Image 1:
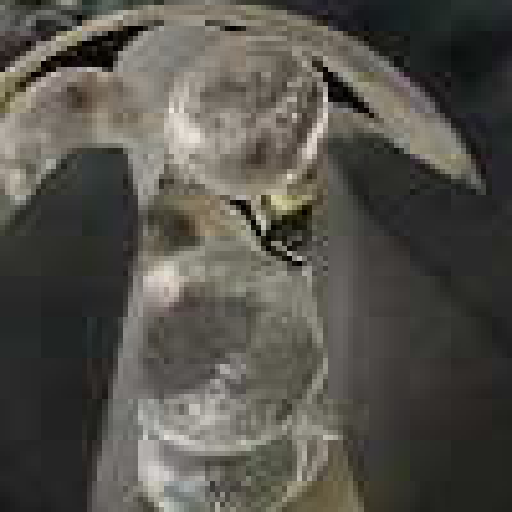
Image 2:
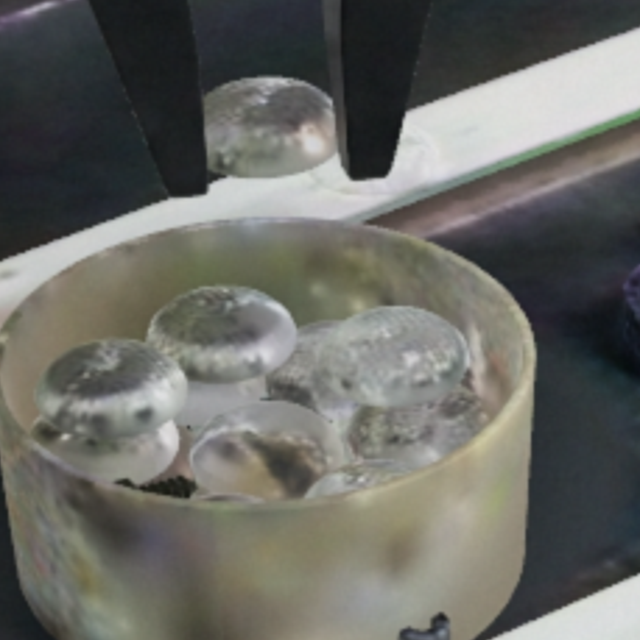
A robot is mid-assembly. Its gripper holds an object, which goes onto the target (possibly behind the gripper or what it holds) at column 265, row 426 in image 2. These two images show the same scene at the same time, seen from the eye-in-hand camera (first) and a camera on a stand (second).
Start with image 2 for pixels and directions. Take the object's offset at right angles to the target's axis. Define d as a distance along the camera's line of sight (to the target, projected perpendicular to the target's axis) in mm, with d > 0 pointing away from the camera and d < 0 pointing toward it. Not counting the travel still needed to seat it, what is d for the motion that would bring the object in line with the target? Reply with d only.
4
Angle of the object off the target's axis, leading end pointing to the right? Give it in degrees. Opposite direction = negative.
1
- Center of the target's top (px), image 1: (190, 290)
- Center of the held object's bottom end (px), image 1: (218, 347)
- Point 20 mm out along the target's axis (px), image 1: (212, 342)
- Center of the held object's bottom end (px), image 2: (264, 139)
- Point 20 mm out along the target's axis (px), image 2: (256, 257)
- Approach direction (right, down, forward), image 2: [0.03, 0.84, 0.55]
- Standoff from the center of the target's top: 35 mm
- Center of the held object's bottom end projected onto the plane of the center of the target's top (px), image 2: (279, 444)
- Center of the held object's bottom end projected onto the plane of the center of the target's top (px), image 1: (178, 252)
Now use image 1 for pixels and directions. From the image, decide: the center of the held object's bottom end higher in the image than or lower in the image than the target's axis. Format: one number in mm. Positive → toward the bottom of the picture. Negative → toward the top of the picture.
-4
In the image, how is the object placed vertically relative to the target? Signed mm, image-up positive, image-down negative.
+4 mm
